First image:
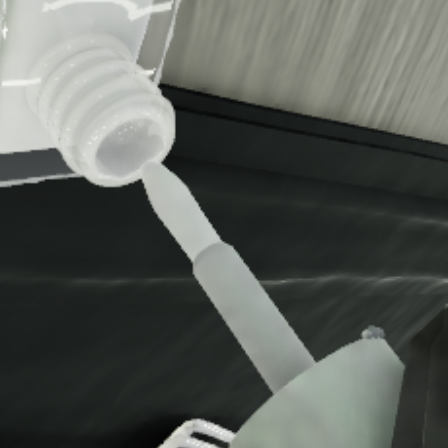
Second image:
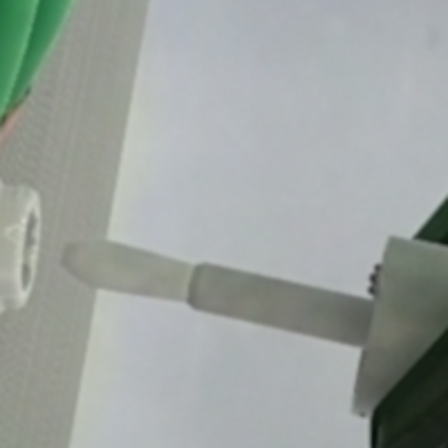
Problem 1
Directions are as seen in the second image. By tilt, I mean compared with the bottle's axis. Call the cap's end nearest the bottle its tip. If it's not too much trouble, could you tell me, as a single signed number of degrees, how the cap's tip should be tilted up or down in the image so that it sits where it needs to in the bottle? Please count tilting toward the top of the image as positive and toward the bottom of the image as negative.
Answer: -7°
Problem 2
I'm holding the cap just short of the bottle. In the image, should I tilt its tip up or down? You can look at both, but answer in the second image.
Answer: Down
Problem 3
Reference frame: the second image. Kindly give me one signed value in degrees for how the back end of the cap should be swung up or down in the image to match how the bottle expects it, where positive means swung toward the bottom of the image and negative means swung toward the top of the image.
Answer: -7°
